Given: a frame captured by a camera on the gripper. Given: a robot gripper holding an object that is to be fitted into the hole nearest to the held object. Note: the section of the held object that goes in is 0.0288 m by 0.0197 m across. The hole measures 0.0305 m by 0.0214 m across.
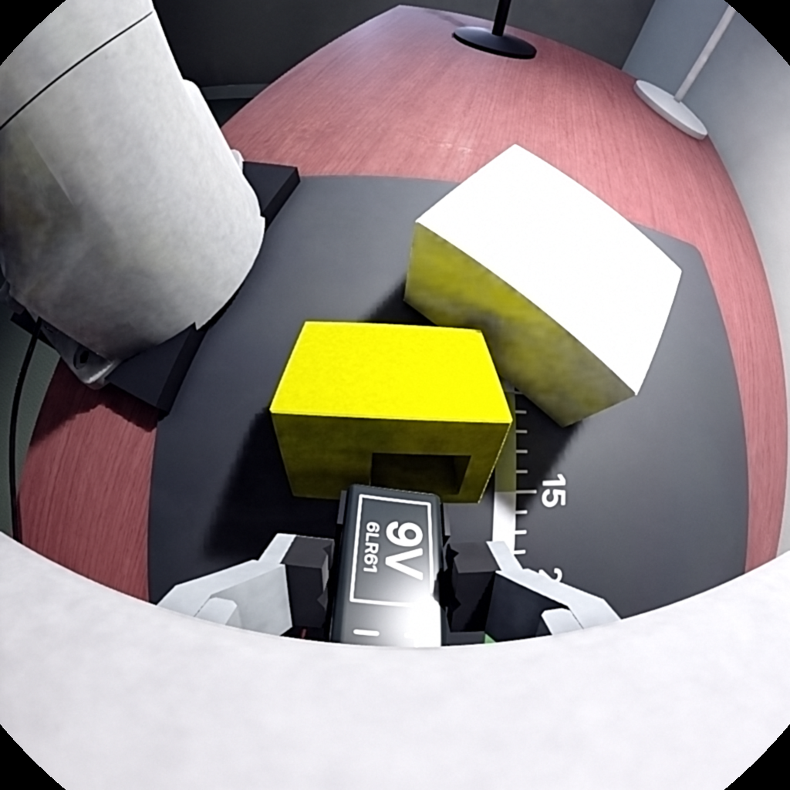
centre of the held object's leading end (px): (389, 502)
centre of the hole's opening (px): (417, 475)
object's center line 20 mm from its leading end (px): (387, 565)
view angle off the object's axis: 58°
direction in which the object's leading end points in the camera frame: [0.02, -0.65, 0.76]
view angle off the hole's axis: 54°
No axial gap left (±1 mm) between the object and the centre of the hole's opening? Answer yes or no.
no
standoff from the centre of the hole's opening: 11.3 mm
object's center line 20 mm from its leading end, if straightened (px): (388, 565)
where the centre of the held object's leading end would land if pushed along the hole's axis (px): (389, 472)
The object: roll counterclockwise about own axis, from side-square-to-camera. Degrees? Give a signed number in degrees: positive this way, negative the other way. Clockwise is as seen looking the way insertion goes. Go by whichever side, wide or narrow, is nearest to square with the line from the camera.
-9
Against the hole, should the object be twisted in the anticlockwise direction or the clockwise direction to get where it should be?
anticlockwise
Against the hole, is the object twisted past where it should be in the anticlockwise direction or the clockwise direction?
clockwise
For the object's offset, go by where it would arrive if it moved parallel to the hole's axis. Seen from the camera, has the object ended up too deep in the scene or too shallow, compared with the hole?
Too shallow
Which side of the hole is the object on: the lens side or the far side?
the lens side
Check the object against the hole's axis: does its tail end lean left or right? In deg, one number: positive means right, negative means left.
-1
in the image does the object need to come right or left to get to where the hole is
right
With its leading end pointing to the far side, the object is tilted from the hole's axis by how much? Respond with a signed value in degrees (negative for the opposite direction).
0
